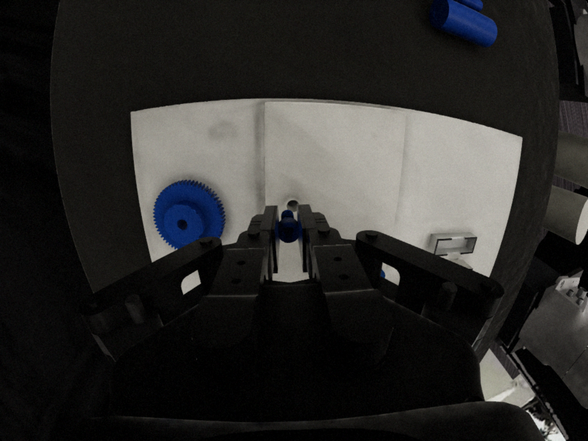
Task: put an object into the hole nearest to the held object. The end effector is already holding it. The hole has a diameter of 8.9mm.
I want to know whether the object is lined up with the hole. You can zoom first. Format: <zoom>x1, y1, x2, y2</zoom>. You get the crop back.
<zoom>230, 160, 330, 260</zoom>
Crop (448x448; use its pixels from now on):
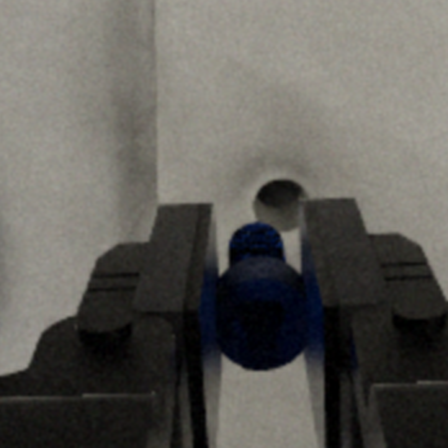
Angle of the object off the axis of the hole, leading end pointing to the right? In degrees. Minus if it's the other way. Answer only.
0
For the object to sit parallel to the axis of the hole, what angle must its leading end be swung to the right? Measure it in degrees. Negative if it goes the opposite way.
0
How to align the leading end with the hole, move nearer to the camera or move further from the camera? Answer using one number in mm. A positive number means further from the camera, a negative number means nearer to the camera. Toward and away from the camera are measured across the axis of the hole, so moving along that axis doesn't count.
3.4
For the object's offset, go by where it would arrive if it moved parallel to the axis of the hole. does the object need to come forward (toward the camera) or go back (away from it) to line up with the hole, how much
back, 3.4 mm
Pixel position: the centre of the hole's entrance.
(281, 206)
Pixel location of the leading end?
(255, 247)
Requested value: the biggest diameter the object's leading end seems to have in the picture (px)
56
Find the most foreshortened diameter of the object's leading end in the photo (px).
52
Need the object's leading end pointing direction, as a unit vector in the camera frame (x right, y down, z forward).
[-0.05, -0.37, 0.93]
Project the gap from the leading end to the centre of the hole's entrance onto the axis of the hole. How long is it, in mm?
27.5 mm
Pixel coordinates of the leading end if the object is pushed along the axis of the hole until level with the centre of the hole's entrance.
(250, 190)
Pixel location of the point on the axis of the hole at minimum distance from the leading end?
(291, 266)
